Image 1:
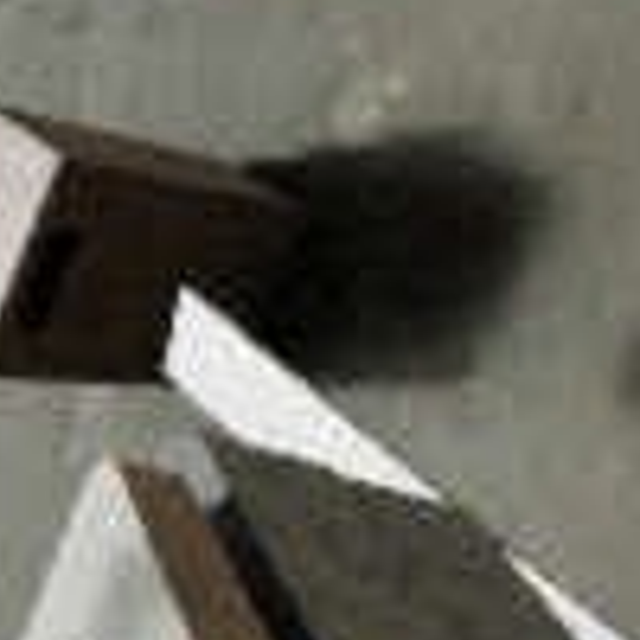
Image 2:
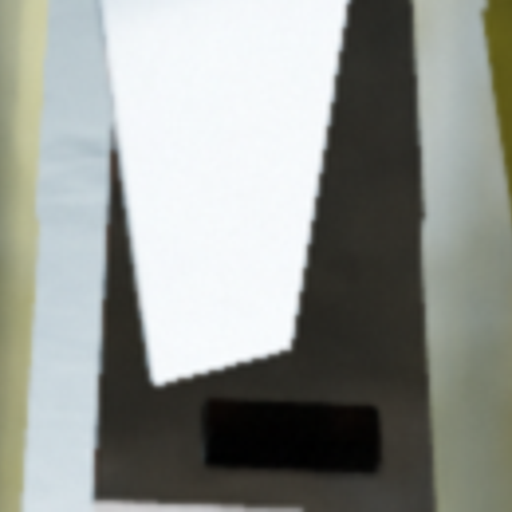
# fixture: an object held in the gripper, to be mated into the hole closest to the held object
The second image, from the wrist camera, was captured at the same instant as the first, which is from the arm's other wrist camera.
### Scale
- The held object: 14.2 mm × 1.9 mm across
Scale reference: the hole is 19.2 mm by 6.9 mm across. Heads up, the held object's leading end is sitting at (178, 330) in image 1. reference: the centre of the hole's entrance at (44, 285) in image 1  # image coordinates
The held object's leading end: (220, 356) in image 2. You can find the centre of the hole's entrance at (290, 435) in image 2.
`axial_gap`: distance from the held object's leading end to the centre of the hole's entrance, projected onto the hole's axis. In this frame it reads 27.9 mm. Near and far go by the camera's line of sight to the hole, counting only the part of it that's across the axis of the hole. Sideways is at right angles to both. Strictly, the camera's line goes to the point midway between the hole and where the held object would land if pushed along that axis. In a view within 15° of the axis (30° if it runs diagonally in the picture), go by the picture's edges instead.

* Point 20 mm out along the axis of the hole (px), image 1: (124, 346)
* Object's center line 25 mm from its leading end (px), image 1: (284, 420)
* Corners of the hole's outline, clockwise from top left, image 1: (52, 227), (82, 232), (38, 340), (7, 338)
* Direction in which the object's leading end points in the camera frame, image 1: [-0.70, -0.48, 0.53]
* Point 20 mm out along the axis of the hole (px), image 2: (289, 384)
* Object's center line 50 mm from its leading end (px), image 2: (221, 260)
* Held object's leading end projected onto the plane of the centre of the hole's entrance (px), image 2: (226, 430)
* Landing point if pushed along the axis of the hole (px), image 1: (62, 246)
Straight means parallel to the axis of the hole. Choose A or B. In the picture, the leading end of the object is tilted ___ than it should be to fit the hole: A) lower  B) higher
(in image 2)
B
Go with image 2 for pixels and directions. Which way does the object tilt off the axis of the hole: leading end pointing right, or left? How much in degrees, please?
Left, 1°
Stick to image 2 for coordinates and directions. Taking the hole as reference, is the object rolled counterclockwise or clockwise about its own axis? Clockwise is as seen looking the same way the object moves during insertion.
Counterclockwise
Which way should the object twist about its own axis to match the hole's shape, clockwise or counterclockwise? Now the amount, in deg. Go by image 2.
Clockwise, 17°
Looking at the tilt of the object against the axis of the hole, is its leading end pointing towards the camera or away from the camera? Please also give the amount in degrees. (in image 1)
Away, 6°
